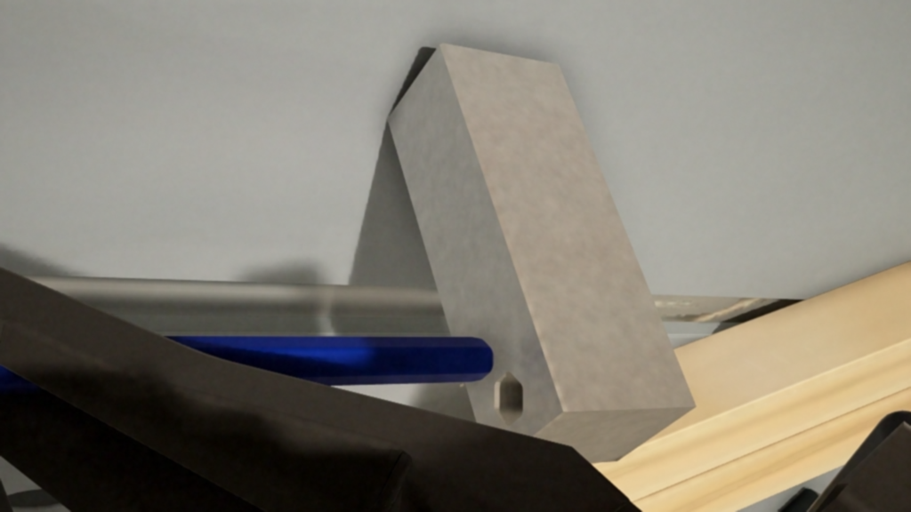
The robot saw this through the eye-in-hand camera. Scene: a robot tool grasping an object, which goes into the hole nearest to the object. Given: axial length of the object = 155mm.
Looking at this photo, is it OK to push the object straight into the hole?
Not yet. Move the object 6 mm toward the bottom of the picture and 2 mm further from the camera. Then slide it straight in.
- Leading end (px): (486, 359)
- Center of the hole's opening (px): (508, 398)
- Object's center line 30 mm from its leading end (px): (305, 361)
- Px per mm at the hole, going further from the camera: 3.9
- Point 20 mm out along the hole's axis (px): (394, 402)
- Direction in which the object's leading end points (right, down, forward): [0.82, 0.05, 0.57]
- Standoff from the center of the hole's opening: 5 mm
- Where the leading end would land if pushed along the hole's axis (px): (514, 359)
